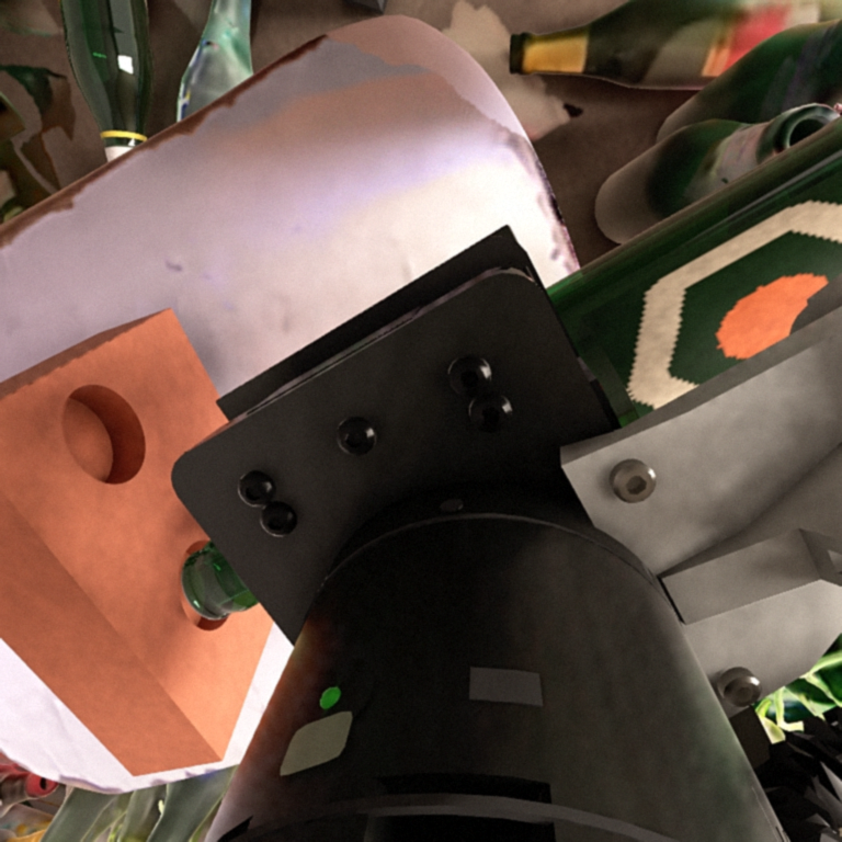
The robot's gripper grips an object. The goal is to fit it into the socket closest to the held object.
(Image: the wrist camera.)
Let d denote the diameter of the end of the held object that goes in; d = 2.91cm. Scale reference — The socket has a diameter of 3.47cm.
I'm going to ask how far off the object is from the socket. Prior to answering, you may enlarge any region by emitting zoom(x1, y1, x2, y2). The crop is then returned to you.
zoom(100, 480, 300, 680)
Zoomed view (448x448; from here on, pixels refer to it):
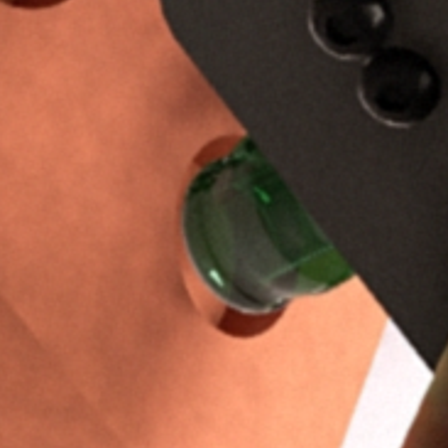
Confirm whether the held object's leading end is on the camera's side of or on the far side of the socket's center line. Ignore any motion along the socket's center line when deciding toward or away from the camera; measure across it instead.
camera's side
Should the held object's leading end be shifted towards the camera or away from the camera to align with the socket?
away
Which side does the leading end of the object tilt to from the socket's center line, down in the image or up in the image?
down
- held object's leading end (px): (235, 240)
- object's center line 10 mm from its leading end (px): (284, 213)
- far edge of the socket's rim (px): (299, 219)
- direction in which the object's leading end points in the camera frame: [-0.86, 0.48, 0.14]
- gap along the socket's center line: 5.5 mm
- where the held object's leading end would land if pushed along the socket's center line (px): (206, 247)
